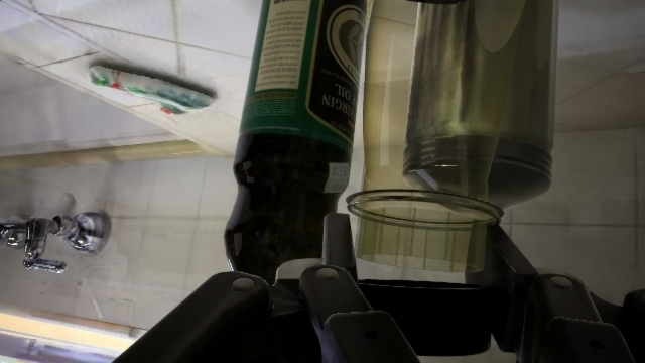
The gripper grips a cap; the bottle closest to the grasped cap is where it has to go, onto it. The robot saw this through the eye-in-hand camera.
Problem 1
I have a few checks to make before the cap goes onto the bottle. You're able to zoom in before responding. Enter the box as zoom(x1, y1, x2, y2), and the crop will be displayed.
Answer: zoom(280, 103, 540, 363)
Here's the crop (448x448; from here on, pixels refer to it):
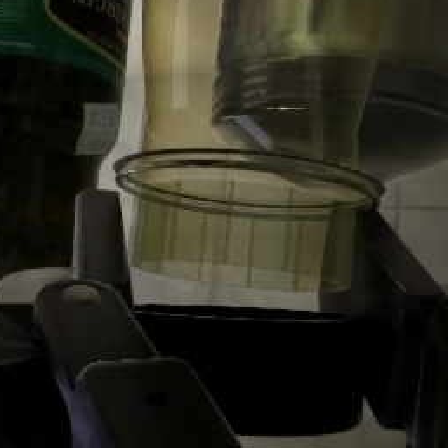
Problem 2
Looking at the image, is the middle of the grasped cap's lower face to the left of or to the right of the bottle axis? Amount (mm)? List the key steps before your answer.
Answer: Leading end at [233, 310], bottle at [237, 277]
Gap along the axis ≈ 5.3 mm
Pushed straight on, it lands at [236, 277]
Its miss has a component of 0.6 px left
Scale that way ≈ 6.34 px/mm
Offset = 0.6 / 6.34 = 0.1 mm
Answer: left, 0.1 mm
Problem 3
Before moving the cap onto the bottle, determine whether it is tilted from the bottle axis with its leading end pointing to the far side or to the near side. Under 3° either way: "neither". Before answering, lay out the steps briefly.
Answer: If it were straight, the cap would be seen about 86° from end-on
It's seen about 93° from end-on
Its rear end leans 93 - 86 = 7° to the far side, so its leading end points to the near side
Answer: near side
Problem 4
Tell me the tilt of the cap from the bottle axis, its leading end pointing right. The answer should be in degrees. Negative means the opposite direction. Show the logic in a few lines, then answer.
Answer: Leading end at [233, 310]
10 mm back along its center line: [232, 375]
If it were straight, that would be at [228, 375]
The difference has a component of 3.9 px right
At about 6.47 px/mm, that's 3.9 / 6.47 = 0.6 mm
Its rear end leans asin(0.6 / 10) = 3° that way, so its leading end points left
Answer: -3
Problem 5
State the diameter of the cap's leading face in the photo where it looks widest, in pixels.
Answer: 260 px
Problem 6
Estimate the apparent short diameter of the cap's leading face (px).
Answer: 13 px
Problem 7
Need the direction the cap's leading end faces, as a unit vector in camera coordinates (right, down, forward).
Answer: [0.04, -0.99, 0.12]
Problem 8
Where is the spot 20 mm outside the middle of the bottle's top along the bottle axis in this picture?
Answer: [226, 406]
